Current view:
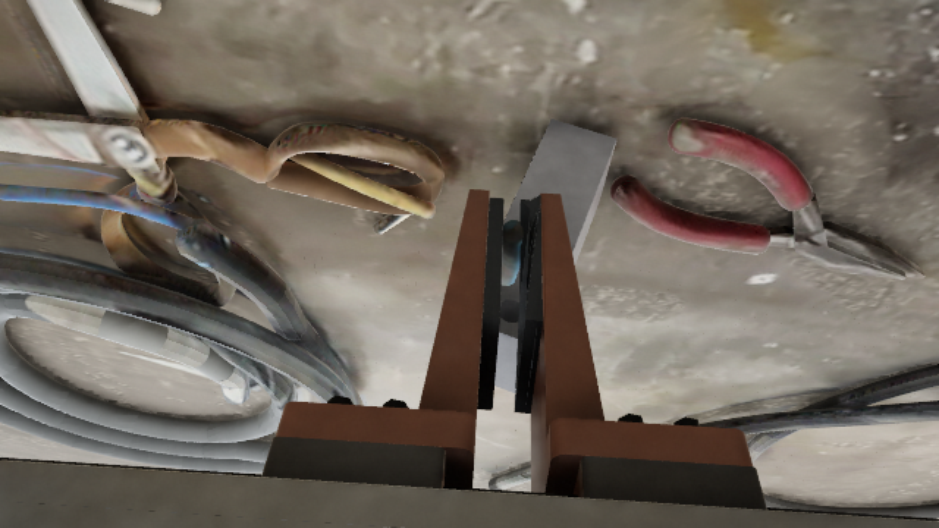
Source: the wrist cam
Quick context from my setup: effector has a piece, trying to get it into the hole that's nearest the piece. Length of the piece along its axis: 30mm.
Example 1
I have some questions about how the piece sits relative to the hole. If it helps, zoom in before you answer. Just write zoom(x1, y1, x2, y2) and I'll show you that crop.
zoom(420, 160, 600, 340)
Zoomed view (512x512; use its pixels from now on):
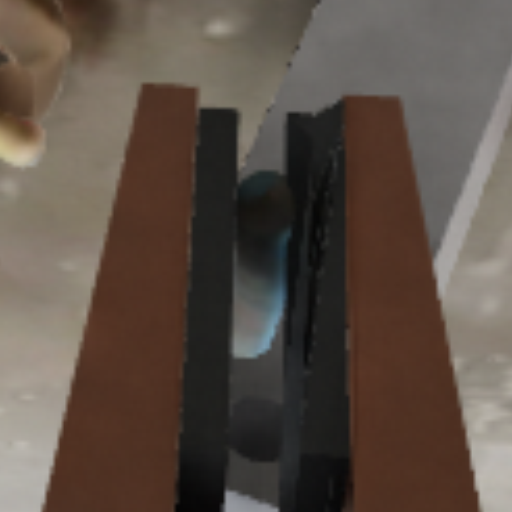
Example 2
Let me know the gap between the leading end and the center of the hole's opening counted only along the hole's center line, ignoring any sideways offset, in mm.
5.8
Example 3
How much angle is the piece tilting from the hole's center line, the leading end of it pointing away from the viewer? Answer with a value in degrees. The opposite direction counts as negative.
12
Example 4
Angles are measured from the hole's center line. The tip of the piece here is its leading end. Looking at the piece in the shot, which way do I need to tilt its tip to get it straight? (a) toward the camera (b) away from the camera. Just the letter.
a
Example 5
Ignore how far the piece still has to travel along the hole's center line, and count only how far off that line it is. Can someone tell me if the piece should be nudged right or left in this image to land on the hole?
It should be nudged right.
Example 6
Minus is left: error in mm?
-2.4 mm
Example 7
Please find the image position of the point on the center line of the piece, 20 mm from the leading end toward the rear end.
x=259, y=245
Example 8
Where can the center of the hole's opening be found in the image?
x=260, y=429
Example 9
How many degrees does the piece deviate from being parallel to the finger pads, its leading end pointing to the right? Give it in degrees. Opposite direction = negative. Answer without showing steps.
0
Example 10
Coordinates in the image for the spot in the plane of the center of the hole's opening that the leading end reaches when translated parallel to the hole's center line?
x=240, y=372
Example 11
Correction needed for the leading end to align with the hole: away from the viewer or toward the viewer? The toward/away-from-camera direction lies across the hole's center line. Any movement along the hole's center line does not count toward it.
Toward
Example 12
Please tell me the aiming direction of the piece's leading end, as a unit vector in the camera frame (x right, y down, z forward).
[-0.01, 0.38, 0.93]
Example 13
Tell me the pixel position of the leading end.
x=245, y=337
